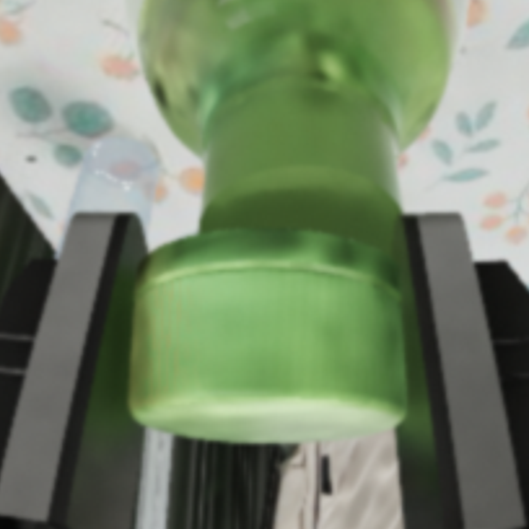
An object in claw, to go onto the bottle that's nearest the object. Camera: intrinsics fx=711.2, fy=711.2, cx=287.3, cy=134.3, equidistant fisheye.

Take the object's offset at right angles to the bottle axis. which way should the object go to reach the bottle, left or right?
right
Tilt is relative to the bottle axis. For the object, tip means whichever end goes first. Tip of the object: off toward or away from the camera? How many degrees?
Toward, 15.9°
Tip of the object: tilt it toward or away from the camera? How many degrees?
Away, 15.9°
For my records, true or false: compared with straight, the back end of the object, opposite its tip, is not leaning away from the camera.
False
